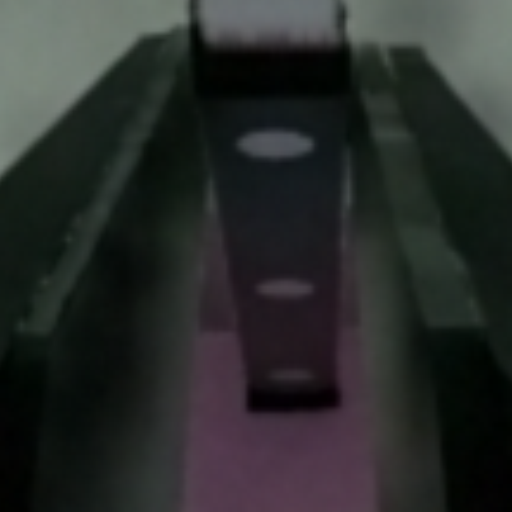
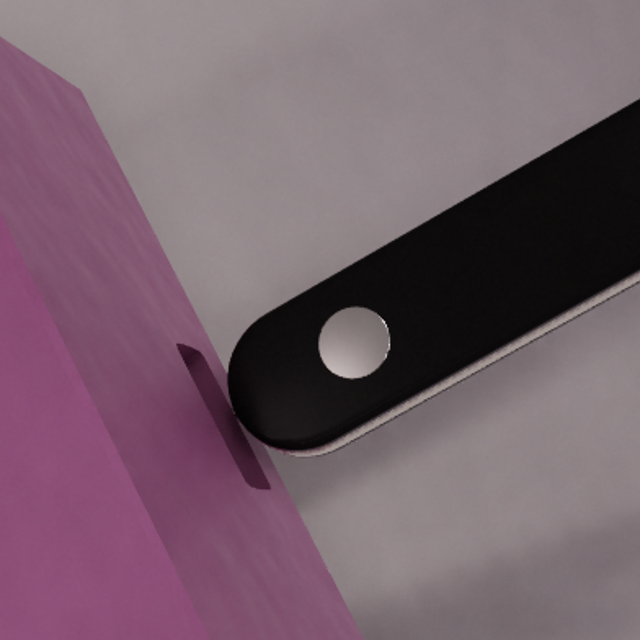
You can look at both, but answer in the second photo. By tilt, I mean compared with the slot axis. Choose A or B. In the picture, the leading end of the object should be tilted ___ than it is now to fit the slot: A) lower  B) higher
A
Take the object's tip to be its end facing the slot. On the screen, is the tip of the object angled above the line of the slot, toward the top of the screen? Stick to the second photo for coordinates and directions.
Yes
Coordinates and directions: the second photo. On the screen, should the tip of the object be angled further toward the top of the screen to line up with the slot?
No
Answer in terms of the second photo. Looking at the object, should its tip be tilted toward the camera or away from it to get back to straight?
away
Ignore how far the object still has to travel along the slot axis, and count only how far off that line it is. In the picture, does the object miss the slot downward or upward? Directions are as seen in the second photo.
It misses downward in the picture.
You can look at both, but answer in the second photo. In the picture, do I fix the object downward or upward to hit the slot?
Fix it upward in the picture.
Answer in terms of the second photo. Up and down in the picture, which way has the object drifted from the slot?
Down
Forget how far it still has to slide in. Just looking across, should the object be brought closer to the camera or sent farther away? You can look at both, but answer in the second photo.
closer
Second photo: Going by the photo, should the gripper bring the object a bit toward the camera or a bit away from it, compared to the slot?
A bit toward the camera, 2 mm.
